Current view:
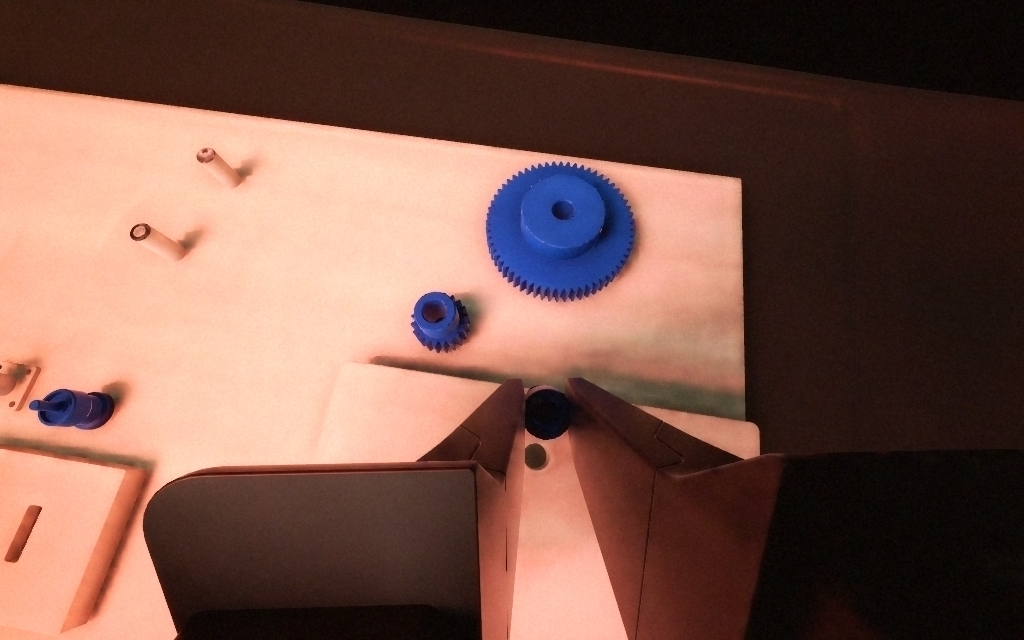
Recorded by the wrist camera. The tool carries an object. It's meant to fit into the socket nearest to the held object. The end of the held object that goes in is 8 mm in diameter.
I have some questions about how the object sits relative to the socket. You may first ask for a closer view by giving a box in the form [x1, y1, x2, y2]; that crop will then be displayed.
[460, 300, 640, 480]
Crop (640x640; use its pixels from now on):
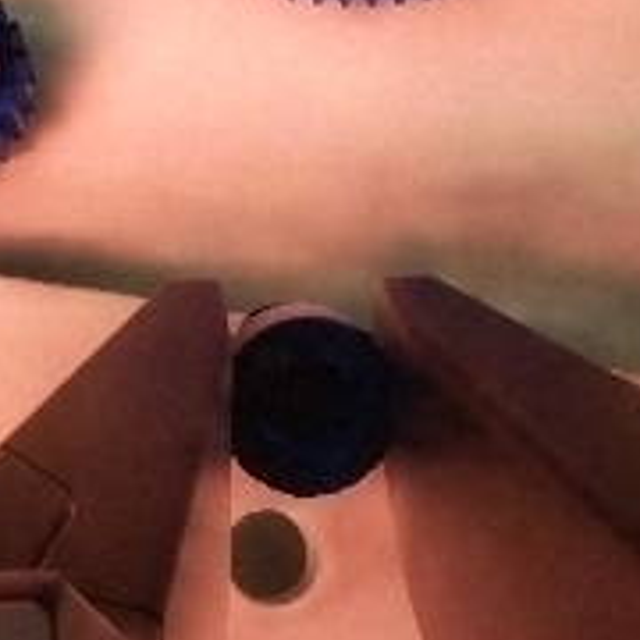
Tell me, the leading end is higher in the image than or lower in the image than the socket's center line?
Higher
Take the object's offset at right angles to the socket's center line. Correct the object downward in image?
Yes
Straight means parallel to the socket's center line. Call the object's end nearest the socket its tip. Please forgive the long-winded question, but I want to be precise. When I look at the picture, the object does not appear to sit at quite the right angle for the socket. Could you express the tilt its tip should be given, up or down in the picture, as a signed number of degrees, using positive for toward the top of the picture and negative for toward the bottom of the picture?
-15°
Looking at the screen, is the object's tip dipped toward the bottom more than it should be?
No
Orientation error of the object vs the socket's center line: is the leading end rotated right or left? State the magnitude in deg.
Left, 1 degree
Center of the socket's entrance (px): [272, 554]
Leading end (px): [277, 349]
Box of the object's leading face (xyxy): [231, 302, 323, 395]
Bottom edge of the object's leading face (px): [277, 396]
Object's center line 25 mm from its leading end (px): [305, 400]
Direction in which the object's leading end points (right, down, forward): [-0.02, 0.04, 1.00]
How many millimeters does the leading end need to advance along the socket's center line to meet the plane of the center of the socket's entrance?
Can't tell exactly from nearly end-on: roughly 11 to 27 mm. A side view would help.
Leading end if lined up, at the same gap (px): [284, 556]
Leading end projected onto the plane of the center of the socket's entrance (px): [267, 370]
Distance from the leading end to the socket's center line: 17.3 mm
